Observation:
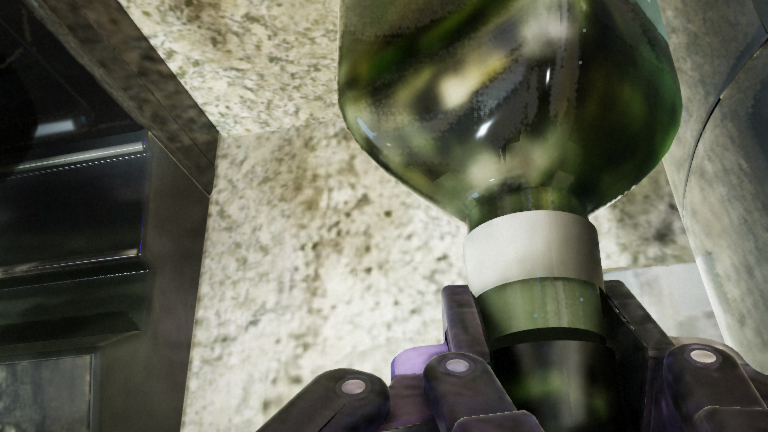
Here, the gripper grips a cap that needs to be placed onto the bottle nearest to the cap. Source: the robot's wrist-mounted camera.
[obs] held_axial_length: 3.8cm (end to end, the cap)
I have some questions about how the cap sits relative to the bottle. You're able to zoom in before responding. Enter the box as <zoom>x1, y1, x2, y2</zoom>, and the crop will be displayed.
<zoom>450, 212, 670, 432</zoom>
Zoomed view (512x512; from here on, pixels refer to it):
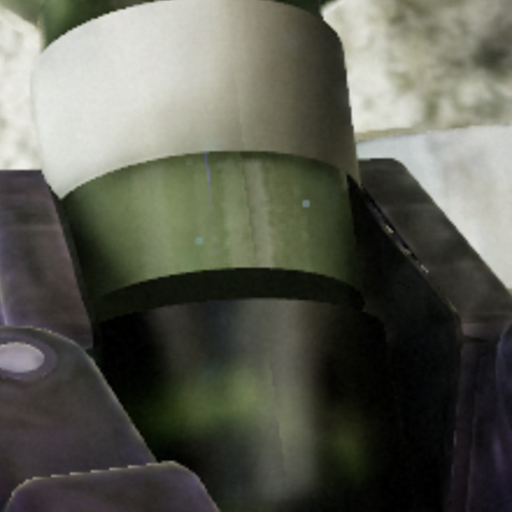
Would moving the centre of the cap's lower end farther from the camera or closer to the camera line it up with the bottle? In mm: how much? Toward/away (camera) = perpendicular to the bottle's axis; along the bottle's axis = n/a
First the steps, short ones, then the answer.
Leading end at x=217, y=346, bottle at x=216, y=318
Gap along the axis ≈ 2.6 mm
Pushed straight on, it lands at x=213, y=319
Its miss has a component of 1.4 px farther from the camera
Scale that way ≈ 3.34 px/mm
Offset = 1.4 / 3.34 = 0.4 mm
Final answer: 0.4 mm closer
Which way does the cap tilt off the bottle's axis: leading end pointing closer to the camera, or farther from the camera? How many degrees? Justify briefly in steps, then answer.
If it were straight, the cap would be seen about 73° from end-on
It's seen about 75° from end-on
Its back end leans 75 - 73 = 2° farther from the camera, so its leading end points closer to the camera
Final answer: 2° closer
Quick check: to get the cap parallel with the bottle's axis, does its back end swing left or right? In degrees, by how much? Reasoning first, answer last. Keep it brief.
Leading end at x=217, y=346
10 mm back along its center line: x=230, y=454
If it were straight, that would be at x=231, y=453
The difference has a component of 0.7 px left
At about 11.19 px/mm, that's 0.7 / 11.19 = 0.1 mm
Its back end leans asin(0.1 / 10) = 1° that way, so its leading end points right
Final answer: 1° right
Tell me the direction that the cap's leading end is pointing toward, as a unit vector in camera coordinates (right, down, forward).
[-0.02, -0.89, 0.45]
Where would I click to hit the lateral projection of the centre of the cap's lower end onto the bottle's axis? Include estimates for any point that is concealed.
x=219, y=345
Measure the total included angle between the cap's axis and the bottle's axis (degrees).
2
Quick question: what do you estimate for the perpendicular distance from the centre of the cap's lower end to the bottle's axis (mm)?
0.5
